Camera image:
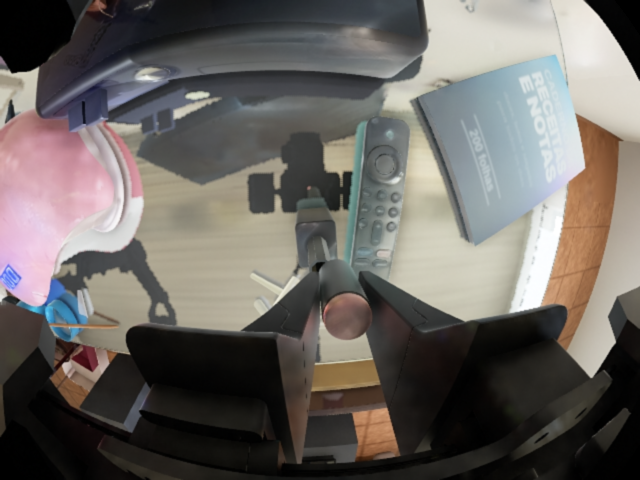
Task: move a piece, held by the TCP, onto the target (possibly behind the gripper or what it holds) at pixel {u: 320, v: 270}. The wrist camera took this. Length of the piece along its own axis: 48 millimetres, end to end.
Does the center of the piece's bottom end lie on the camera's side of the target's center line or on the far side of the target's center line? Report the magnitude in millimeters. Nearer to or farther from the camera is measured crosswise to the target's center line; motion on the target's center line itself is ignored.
0.6 mm to the camera's side
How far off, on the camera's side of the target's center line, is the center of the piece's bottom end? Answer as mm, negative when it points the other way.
0.6
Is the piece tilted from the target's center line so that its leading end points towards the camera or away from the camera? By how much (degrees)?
10 deg away
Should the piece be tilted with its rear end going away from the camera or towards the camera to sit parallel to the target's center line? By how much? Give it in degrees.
10 deg away
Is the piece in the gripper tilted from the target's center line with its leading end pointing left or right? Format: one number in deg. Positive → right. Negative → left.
0
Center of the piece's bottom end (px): (336, 276)
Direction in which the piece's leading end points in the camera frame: [-0.02, -0.16, 0.99]
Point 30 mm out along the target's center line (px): (325, 300)
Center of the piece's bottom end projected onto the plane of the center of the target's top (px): (333, 266)
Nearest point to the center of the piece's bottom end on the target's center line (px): (322, 280)
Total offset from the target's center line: 6.8 mm
